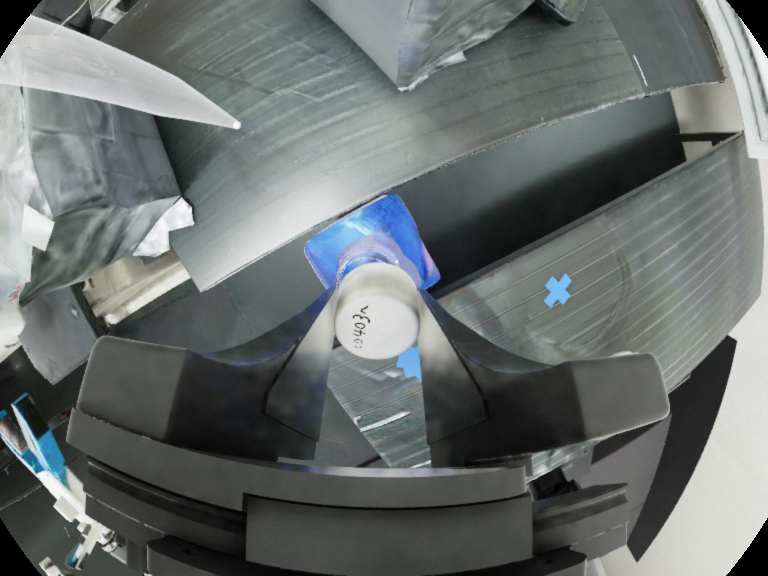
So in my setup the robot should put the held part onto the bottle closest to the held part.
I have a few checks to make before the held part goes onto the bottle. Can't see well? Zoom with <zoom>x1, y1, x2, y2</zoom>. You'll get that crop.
<zoom>310, 230, 480, 400</zoom>
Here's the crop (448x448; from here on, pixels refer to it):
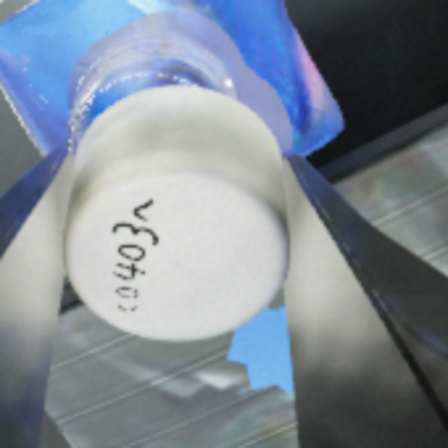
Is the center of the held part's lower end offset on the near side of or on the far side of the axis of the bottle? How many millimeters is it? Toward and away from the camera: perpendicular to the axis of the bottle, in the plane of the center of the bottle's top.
Far side, 3.4 mm
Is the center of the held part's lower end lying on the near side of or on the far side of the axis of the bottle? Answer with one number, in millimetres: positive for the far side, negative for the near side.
+3.4
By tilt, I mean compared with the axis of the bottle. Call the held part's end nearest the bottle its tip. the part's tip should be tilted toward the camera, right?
no
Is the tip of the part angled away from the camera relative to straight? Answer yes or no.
no
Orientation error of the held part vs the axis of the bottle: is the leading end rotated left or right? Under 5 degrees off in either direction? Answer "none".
none
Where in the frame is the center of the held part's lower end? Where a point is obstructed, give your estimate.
(178, 178)
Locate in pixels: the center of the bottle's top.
(148, 152)
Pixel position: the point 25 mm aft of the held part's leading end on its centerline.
(176, 261)
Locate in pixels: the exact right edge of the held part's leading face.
(283, 182)
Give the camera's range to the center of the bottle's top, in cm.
16.1 cm
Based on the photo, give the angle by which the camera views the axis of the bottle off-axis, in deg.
17.7 degrees
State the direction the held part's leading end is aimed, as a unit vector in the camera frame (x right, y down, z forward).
[0.00, -0.53, 0.85]
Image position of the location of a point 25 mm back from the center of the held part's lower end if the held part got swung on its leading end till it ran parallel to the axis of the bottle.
(179, 229)
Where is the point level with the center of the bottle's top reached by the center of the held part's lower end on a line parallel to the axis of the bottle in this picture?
(178, 169)
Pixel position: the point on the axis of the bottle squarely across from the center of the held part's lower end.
(147, 161)
